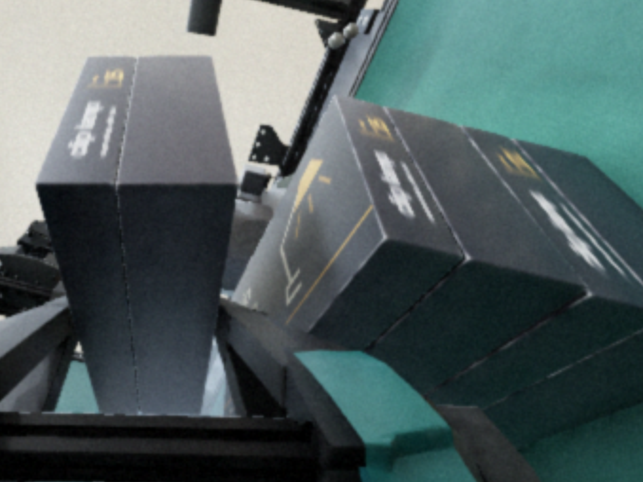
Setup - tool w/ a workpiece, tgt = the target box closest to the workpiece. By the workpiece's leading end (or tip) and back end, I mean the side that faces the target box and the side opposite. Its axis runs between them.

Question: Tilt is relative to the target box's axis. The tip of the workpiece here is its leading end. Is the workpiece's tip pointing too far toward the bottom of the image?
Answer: No
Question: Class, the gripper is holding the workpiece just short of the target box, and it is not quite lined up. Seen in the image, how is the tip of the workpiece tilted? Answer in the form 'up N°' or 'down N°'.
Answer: up 14.0°
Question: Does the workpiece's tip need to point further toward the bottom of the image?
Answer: Yes
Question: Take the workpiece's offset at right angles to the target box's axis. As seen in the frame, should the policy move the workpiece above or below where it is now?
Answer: Below
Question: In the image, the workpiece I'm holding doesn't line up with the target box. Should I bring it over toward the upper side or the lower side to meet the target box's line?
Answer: lower
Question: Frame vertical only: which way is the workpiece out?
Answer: Toward the top
